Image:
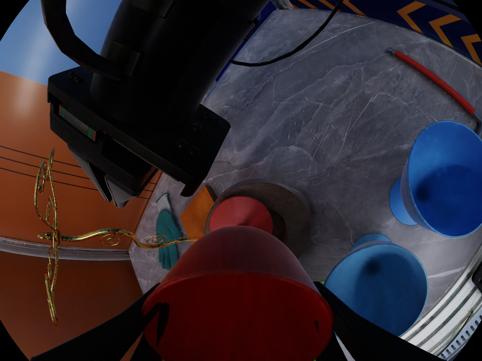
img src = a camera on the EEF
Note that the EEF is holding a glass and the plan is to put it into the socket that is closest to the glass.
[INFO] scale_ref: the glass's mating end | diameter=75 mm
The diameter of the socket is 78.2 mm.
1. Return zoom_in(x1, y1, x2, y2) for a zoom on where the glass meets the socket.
zoom_in(120, 100, 380, 360)
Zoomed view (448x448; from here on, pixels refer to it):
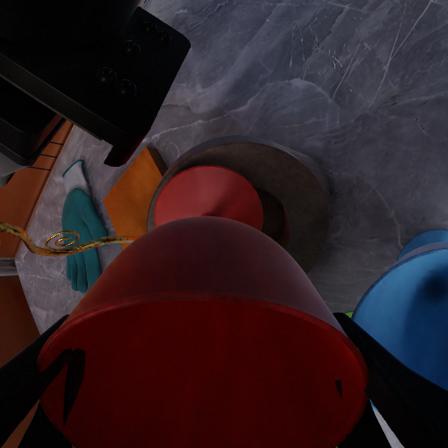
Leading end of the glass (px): (208, 218)
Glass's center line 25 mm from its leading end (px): (208, 231)
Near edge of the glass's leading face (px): (203, 165)
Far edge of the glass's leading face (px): (213, 266)
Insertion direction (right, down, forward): [0.01, -0.17, 0.99]
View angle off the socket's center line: 27 degrees
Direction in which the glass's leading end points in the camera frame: [0.01, -0.08, 1.00]
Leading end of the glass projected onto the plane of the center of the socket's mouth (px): (208, 210)
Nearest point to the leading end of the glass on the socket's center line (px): (240, 243)
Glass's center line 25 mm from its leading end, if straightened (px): (208, 234)

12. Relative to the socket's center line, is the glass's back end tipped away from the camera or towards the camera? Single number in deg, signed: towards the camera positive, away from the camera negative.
5

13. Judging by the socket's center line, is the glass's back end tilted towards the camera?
Yes

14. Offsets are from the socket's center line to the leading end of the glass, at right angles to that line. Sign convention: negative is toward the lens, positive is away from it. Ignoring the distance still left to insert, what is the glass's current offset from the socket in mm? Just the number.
-21.7

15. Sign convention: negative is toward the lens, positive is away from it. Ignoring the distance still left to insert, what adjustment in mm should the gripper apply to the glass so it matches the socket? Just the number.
21.7
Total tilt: 5 degrees
